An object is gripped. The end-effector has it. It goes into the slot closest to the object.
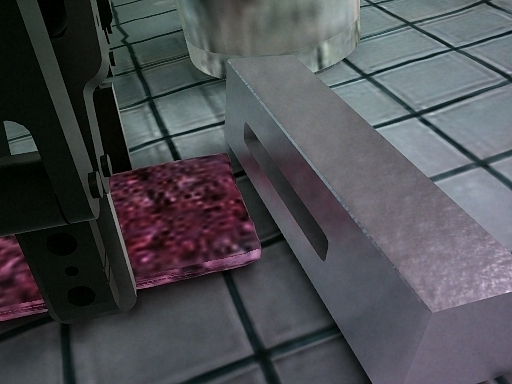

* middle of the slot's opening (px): (278, 181)
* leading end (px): (244, 197)
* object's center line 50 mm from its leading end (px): (92, 229)
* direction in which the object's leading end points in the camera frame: [0.97, -0.20, 0.12]
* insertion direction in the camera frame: [0.94, -0.15, 0.31]
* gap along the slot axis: 4.9 mm
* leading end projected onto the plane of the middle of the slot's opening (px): (257, 195)

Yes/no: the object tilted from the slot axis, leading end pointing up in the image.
yes

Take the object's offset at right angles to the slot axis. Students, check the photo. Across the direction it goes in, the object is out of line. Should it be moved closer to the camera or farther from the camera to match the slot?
Closer

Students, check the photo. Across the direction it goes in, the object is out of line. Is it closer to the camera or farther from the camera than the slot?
Farther

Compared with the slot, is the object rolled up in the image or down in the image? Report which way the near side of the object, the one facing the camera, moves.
up

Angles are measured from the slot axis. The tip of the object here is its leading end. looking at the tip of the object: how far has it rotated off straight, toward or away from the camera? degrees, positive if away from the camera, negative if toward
-12°
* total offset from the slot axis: 21.5 mm
